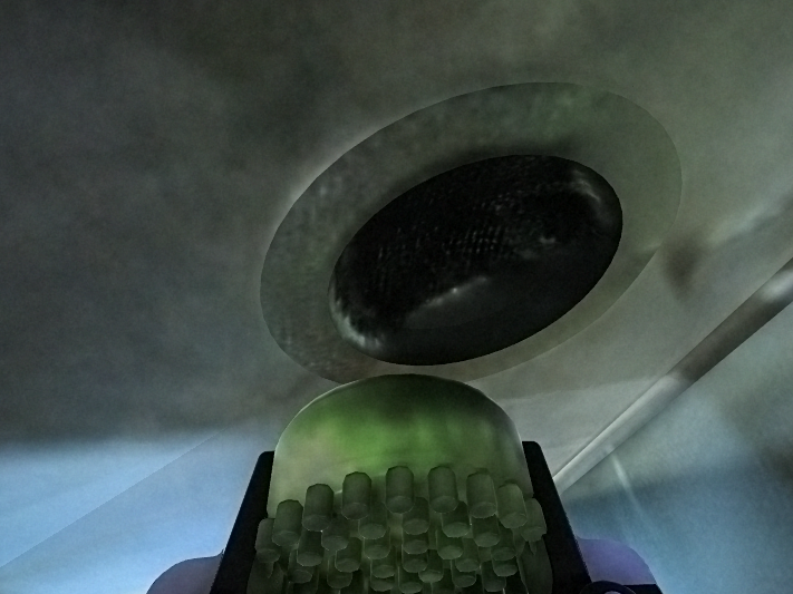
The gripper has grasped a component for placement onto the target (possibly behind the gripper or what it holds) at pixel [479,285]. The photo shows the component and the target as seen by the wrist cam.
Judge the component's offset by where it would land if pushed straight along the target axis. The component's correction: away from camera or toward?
Toward the camera.
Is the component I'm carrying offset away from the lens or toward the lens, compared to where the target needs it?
It's offset away from the lens.
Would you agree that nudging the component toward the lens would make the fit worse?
No
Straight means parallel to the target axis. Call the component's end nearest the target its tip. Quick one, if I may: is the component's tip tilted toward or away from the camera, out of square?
Away
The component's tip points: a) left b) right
b
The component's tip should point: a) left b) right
a
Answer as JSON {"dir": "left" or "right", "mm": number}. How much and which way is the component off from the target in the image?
{"dir": "left", "mm": 34}
